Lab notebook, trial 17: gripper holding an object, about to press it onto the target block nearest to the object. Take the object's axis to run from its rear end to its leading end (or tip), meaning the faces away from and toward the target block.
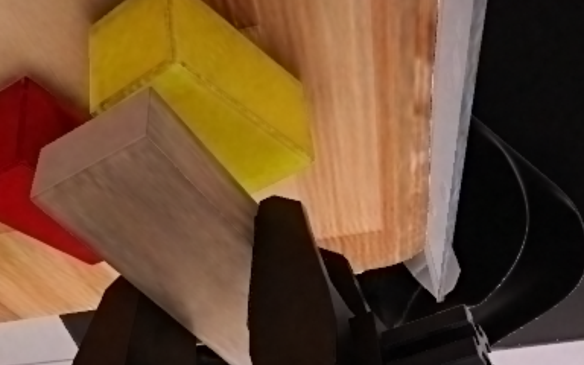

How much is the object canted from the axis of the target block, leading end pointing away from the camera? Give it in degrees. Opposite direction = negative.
14
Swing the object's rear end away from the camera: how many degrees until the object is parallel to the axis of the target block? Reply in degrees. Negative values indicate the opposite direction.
14
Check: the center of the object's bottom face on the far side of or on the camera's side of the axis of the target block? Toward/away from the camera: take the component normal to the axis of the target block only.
Camera's side
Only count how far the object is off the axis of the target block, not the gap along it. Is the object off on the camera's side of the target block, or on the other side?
the camera's side
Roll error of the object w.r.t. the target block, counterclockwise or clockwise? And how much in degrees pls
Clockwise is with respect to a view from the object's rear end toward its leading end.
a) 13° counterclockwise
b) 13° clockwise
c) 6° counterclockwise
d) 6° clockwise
d
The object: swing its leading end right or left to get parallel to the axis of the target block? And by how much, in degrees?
3° left
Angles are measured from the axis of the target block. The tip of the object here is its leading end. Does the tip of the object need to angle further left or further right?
Further left
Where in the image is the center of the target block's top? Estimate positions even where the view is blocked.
(210, 142)
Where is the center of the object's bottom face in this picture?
(218, 240)
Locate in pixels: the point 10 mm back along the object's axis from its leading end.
(219, 274)
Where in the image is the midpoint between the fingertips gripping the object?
(224, 259)
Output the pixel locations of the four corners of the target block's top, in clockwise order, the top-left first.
(86, 116), (172, 60), (319, 165), (237, 203)
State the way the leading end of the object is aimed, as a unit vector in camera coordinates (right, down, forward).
[0.02, -0.72, 0.69]
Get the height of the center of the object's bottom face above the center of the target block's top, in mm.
30.4
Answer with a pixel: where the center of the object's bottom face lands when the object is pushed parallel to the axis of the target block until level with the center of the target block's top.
(209, 133)
